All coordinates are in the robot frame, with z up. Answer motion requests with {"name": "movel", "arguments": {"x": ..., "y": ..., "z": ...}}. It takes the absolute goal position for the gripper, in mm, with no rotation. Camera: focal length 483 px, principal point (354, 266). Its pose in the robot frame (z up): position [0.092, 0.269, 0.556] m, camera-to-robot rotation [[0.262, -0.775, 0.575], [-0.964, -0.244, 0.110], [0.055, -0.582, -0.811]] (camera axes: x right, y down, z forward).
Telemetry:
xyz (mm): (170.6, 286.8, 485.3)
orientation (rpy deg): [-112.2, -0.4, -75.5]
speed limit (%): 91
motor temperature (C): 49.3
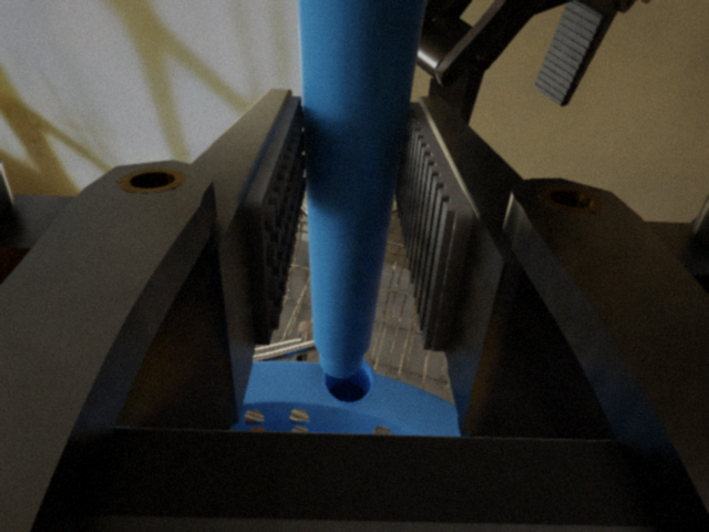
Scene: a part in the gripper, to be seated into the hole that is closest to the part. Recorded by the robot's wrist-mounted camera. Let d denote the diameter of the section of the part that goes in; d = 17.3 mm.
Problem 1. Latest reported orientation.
[-112.2, -0.4, -75.5]

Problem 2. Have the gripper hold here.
{"name": "movel", "arguments": {"x": 170.6, "y": 286.8, "z": 485.3}}
